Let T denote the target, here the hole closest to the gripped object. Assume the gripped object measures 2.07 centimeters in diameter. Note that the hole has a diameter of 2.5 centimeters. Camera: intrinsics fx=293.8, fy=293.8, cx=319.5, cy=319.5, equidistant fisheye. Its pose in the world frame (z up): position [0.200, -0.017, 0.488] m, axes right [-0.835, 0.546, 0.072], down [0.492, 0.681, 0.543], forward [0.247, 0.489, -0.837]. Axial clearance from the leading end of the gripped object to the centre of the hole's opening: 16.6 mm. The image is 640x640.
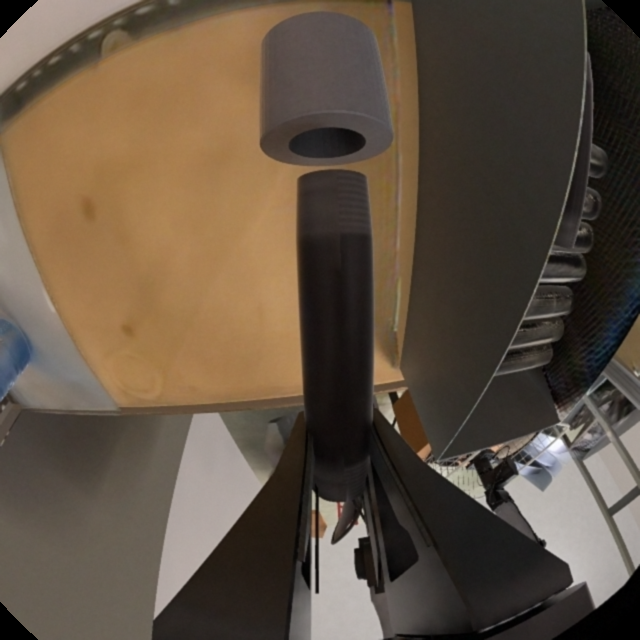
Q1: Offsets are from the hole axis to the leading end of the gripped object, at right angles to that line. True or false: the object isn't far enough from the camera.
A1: True
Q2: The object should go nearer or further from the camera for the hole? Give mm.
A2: Further, 11.8 mm.
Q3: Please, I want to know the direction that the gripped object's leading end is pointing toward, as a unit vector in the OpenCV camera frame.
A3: [-0.04, -0.98, -0.18]
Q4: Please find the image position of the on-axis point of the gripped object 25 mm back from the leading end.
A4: (335, 269)
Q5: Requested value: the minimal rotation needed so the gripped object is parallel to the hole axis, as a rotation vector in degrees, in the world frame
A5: [0, -1, 1]
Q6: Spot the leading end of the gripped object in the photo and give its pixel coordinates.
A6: (332, 180)
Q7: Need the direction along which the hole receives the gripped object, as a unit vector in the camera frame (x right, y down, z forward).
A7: [-0.06, -0.98, -0.17]
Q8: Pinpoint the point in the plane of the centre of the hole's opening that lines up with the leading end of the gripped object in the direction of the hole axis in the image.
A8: (328, 128)
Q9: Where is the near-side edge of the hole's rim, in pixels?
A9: (325, 127)
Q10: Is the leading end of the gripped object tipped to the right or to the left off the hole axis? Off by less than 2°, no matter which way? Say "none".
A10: none
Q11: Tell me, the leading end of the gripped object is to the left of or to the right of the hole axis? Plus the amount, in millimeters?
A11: right, 0.6 mm
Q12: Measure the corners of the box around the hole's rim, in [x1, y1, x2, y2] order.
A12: [288, 127, 365, 158]
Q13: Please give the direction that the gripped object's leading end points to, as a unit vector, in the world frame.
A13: [-0.50, -0.78, -0.39]
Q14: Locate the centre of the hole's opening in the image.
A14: (327, 144)
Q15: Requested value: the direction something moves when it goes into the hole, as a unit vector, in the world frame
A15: [-0.47, -0.78, -0.40]
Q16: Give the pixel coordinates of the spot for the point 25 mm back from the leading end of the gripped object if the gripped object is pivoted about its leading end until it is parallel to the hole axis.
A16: (337, 269)
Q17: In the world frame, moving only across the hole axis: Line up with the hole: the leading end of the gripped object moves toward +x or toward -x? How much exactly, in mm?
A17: +x, 1.9 mm
